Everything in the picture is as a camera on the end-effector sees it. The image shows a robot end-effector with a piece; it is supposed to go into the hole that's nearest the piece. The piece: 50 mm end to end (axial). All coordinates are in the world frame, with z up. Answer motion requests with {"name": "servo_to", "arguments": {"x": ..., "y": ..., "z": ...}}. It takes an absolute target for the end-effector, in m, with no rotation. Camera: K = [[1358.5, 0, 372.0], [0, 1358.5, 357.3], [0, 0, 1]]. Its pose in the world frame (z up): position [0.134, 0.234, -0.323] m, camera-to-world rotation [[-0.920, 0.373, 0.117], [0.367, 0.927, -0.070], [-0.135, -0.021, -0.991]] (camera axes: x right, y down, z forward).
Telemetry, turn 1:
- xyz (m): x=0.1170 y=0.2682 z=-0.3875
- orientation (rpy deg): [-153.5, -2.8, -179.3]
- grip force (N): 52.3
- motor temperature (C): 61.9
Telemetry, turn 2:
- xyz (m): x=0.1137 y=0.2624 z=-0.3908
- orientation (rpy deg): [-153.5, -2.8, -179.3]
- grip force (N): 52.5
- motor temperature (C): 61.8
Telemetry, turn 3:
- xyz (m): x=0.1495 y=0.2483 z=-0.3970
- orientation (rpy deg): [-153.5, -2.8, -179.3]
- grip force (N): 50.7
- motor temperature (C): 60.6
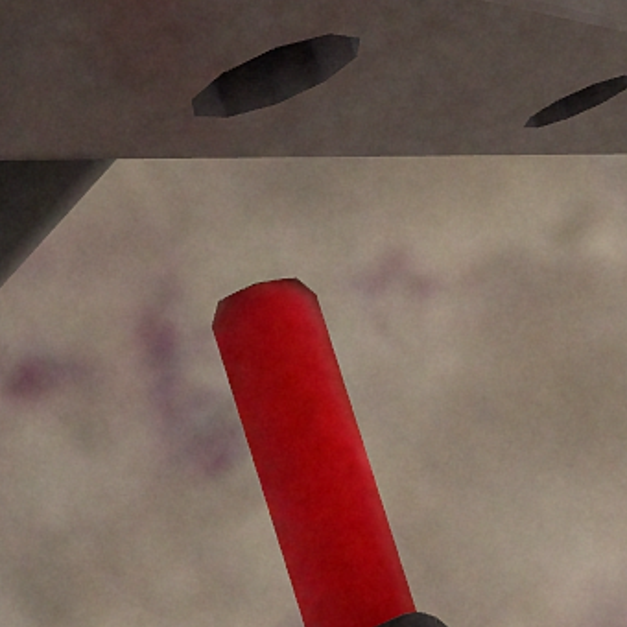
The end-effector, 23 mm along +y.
{"name": "servo_to", "arguments": {"x": 0.1495, "y": 0.2713, "z": -0.3970}}

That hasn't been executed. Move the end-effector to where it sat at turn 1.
{"name": "servo_to", "arguments": {"x": 0.1170, "y": 0.2682, "z": -0.3875}}

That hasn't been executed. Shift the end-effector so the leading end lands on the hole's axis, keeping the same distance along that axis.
{"name": "servo_to", "arguments": {"x": 0.1433, "y": 0.2483, "z": -0.3893}}
